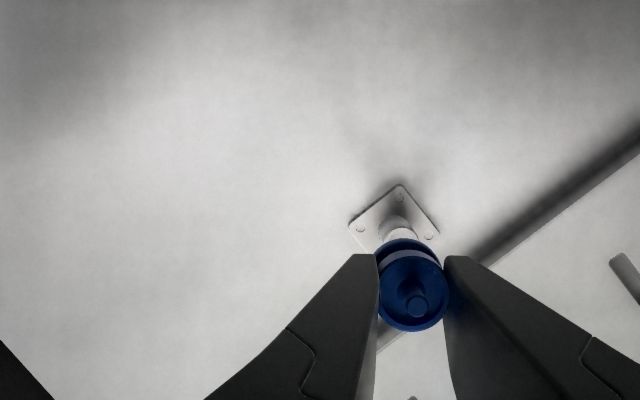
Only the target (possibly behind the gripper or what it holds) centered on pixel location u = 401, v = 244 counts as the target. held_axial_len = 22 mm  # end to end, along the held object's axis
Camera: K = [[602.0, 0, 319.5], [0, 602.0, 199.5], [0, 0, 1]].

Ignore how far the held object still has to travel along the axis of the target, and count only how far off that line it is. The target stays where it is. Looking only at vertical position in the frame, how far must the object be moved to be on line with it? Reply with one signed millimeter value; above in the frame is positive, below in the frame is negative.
+1 mm
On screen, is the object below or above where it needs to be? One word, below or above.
below
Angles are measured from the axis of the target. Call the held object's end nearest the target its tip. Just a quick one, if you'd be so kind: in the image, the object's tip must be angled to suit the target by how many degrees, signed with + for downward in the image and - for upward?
-2°
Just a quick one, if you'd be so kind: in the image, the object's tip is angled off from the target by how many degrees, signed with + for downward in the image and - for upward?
+2°
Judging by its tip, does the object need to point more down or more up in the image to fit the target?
up
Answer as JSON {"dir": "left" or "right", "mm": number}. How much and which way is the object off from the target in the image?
{"dir": "left", "mm": 2}
